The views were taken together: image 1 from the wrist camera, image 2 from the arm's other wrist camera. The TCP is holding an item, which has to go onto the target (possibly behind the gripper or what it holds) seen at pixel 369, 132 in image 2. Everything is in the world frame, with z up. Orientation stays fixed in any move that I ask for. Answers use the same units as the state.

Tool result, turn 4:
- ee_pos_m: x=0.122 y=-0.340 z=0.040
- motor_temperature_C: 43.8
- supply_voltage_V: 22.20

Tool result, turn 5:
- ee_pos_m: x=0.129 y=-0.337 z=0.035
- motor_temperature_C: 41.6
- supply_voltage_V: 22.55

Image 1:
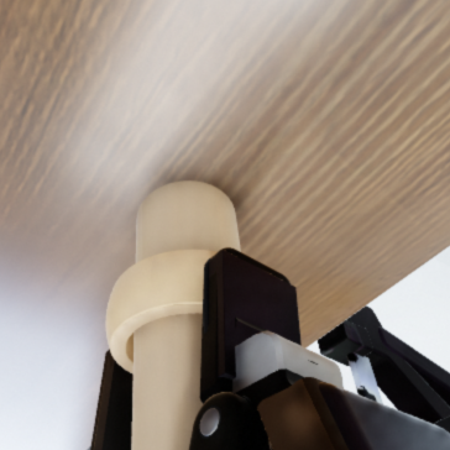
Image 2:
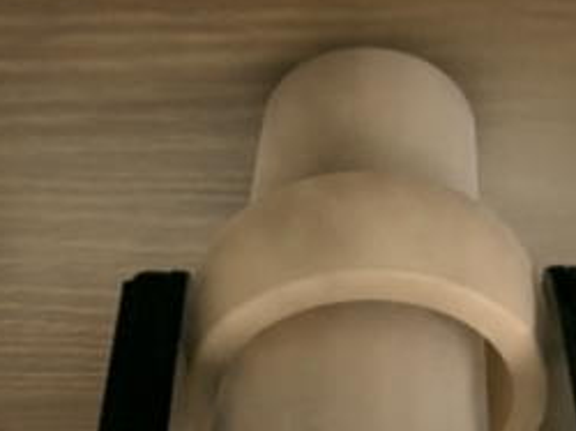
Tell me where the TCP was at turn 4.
x=0.122 y=-0.340 z=0.040
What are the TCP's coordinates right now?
x=0.129 y=-0.337 z=0.035
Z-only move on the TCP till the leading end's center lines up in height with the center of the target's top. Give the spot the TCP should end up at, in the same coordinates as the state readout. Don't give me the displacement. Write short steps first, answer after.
Now at x=0.129 y=-0.337 z=0.035
Move by x=0.000 y=0.000 z=-0.029
x: 0.129 + 0.000 = 0.129
y: -0.337 + 0.000 = -0.337
z: 0.035 - 0.029 = 0.006
Final answer: x=0.129 y=-0.337 z=0.006
